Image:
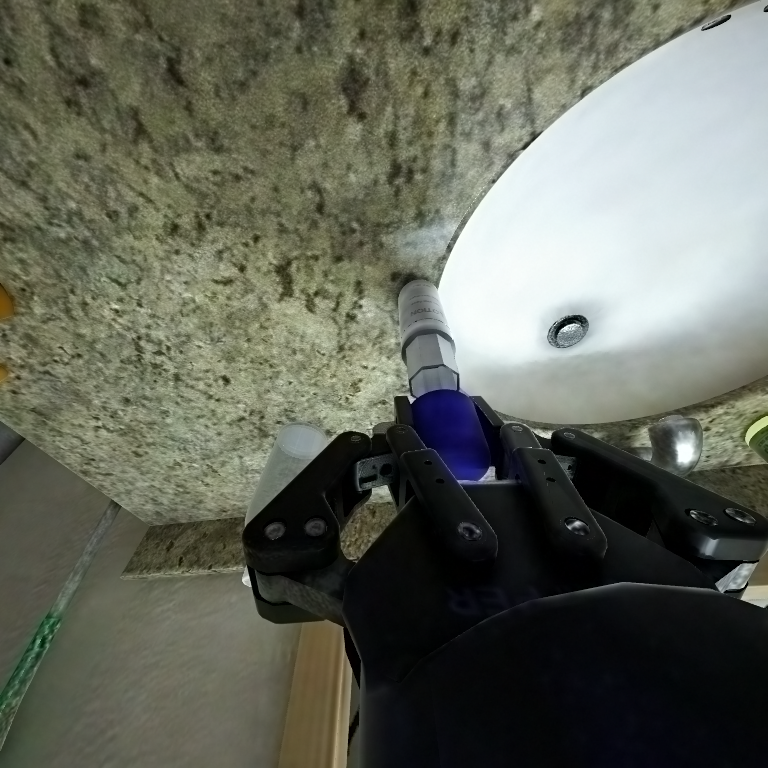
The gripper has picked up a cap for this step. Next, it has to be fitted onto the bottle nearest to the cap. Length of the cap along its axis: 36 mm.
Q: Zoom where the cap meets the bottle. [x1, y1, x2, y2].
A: [350, 340, 540, 530]
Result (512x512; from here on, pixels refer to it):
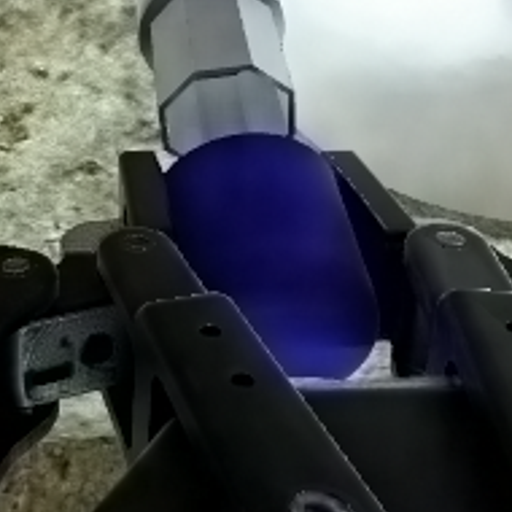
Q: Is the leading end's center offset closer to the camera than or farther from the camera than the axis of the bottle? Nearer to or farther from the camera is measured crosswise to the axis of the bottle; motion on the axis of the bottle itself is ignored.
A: Farther
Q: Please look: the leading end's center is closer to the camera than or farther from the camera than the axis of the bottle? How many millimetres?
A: 4.7 mm farther
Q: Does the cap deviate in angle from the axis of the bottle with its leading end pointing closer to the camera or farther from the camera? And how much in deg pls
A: 1° farther
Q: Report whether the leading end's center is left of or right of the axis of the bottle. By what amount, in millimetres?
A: 0.0 mm
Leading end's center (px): (243, 203)
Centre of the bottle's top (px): (227, 122)
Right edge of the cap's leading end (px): (336, 186)
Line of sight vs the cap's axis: 45°
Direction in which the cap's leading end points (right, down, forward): [-0.01, -0.62, 0.78]
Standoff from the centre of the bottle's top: 19.5 mm
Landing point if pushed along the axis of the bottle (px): (230, 138)
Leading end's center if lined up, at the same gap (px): (239, 186)
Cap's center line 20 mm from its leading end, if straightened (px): (259, 284)
